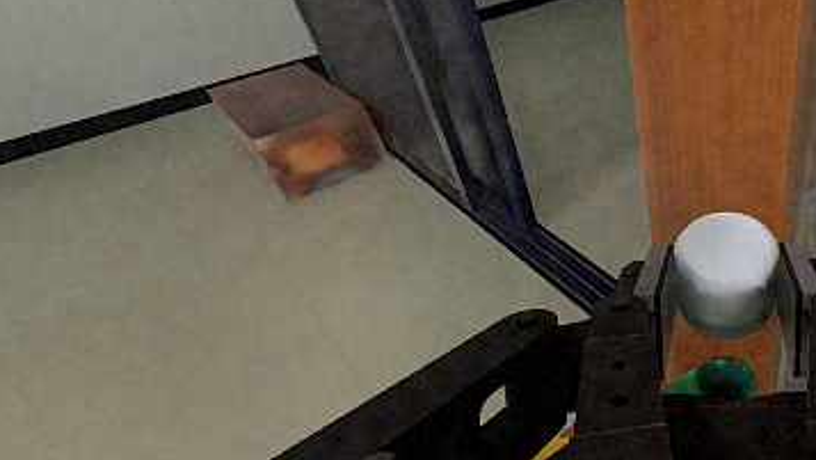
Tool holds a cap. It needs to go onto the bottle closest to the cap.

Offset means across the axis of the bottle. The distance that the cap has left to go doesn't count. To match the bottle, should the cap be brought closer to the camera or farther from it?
Closer
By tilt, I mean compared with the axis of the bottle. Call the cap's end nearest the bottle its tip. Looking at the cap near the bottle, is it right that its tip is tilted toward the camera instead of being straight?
No
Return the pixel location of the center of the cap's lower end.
[726, 295]
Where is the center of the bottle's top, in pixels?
[724, 383]
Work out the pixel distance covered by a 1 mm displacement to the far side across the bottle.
2.6
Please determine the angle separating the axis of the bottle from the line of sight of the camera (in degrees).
32 degrees
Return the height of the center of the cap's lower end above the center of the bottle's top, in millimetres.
35.9 mm
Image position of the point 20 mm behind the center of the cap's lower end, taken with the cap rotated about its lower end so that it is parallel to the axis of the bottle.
[726, 249]
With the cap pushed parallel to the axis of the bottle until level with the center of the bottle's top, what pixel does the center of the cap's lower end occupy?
[725, 362]
